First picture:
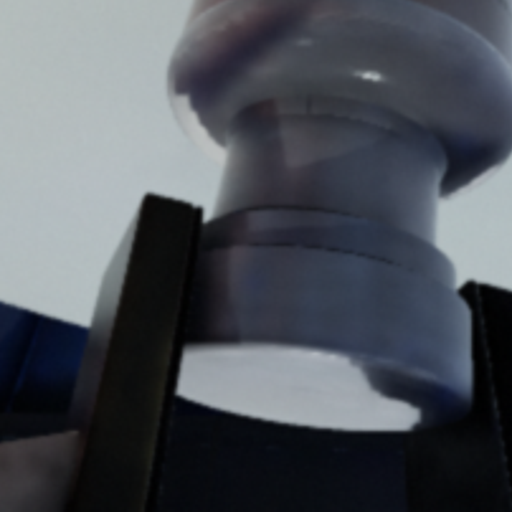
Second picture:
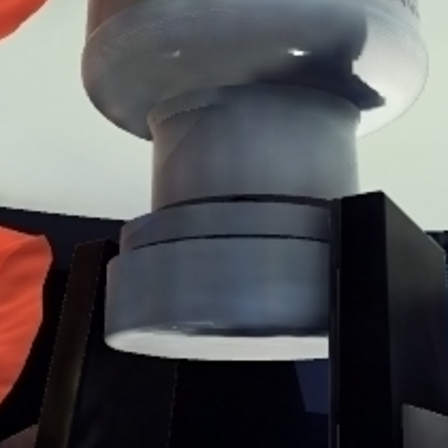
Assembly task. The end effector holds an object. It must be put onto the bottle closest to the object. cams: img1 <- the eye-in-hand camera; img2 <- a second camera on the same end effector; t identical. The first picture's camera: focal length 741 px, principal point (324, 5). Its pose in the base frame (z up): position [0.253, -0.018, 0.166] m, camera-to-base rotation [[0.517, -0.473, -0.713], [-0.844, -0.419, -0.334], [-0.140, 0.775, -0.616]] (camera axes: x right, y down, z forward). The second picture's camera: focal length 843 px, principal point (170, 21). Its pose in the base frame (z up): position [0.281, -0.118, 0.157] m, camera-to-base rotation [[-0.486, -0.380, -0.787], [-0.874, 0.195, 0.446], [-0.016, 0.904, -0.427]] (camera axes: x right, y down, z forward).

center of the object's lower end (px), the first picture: (319, 267)
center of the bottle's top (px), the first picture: (319, 254)
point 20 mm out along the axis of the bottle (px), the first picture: (296, 415)
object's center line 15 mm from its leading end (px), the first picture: (305, 390)
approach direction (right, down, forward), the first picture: [0.14, -0.78, 0.62]
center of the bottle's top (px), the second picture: (255, 219)
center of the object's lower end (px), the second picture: (242, 234)
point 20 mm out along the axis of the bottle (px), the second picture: (259, 361)
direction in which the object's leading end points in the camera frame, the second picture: [0.01, -0.89, 0.46]
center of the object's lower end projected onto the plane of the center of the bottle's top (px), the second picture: (242, 217)
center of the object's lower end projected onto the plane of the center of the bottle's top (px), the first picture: (322, 248)

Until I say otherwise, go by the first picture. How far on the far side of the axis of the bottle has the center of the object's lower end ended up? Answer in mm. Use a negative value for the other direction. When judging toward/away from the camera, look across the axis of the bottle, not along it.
-3

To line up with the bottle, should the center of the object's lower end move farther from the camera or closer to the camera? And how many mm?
farther, 3 mm

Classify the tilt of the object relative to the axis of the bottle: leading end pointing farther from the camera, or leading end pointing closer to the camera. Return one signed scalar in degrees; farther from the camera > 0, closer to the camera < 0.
1

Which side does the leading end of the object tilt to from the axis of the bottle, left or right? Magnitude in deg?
left, 2 deg

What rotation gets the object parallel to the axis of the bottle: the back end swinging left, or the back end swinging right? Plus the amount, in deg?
left, 2 deg

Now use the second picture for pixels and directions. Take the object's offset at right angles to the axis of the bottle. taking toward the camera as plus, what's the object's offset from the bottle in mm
+2 mm

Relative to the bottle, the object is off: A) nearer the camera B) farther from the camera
A
